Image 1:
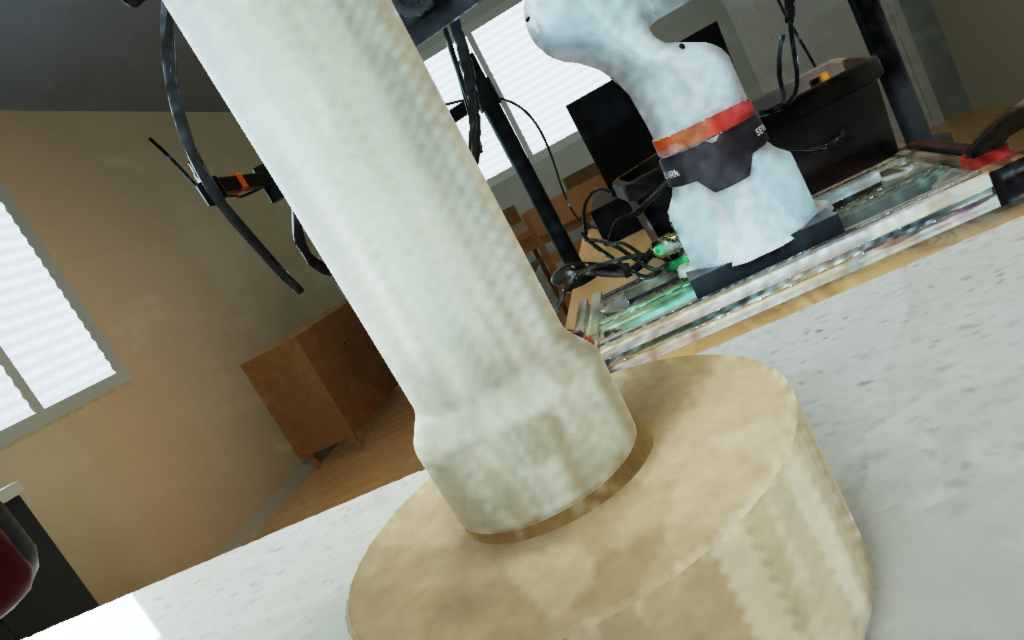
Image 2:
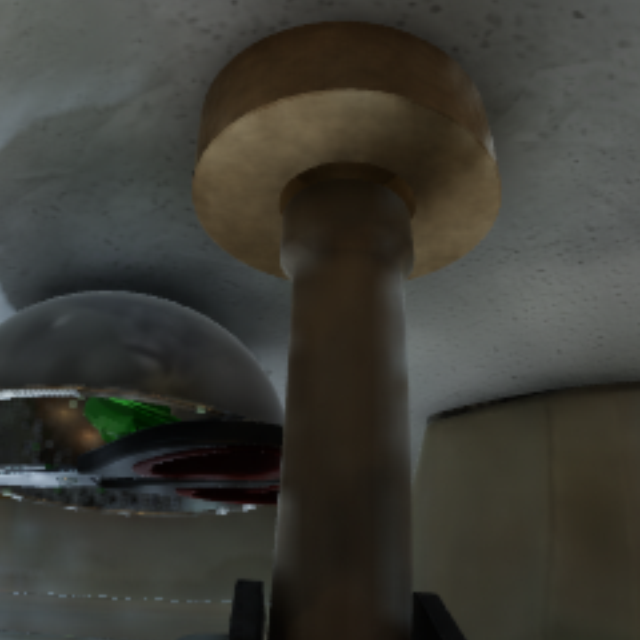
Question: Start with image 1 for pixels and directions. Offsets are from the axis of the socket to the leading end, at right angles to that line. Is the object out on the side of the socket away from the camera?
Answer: No
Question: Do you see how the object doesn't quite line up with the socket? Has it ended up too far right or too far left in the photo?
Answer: It's ended up too far left.
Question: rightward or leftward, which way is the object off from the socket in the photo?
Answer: leftward
